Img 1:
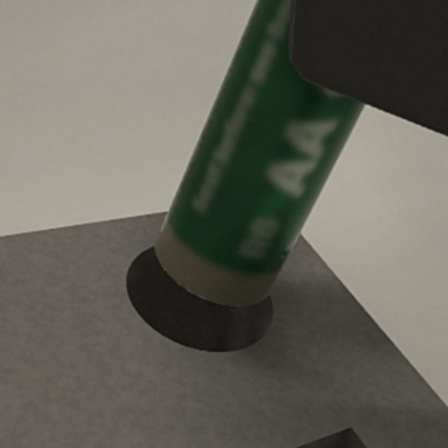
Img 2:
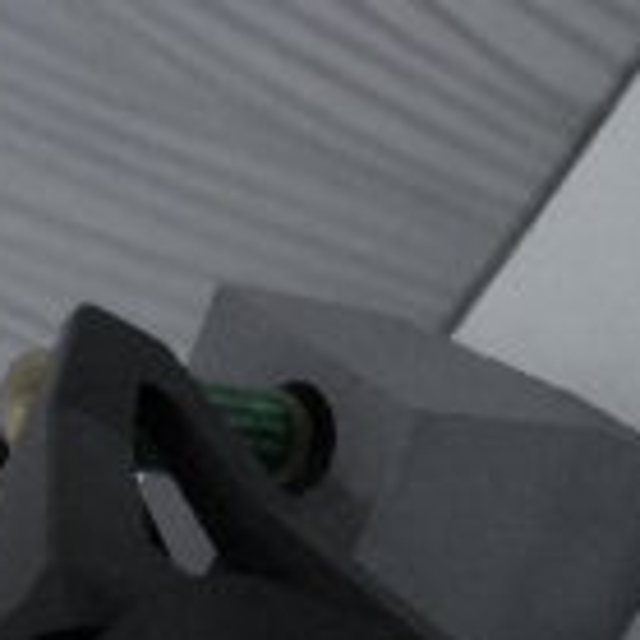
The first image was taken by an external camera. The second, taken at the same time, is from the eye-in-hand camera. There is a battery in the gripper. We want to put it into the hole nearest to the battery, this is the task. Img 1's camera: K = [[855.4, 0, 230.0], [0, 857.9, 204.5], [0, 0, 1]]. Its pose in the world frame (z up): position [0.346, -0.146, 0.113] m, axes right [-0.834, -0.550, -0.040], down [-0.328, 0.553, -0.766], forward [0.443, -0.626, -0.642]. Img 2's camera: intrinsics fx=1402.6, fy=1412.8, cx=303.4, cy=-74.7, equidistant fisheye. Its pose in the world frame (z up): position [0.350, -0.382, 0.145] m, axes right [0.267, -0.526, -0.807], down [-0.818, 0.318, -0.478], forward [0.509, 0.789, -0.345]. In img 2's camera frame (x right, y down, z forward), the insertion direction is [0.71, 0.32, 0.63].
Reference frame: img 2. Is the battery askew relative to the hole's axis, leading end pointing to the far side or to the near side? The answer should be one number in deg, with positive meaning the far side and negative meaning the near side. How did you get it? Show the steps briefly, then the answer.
If it were straight, the battery would be seen about 47° from end-on
It's seen about 37° from end-on
Its tail end leans 47 - 37 = 10° to the near side, so its leading end points to the far side
So: 10
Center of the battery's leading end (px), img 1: (211, 270)
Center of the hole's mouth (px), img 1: (200, 293)
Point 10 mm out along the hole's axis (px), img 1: (226, 228)
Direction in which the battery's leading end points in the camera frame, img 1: [-0.37, 0.81, 0.44]
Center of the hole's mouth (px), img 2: (293, 439)
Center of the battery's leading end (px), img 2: (275, 437)
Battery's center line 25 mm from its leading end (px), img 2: (162, 423)
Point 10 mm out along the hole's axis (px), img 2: (243, 433)
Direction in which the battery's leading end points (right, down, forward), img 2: [0.59, 0.35, 0.73]
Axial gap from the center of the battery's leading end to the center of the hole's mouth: 3.7 mm
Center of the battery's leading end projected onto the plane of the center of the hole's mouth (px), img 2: (293, 439)
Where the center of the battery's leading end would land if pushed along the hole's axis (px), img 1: (202, 293)
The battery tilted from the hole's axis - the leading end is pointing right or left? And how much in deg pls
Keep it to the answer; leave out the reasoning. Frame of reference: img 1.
3° left
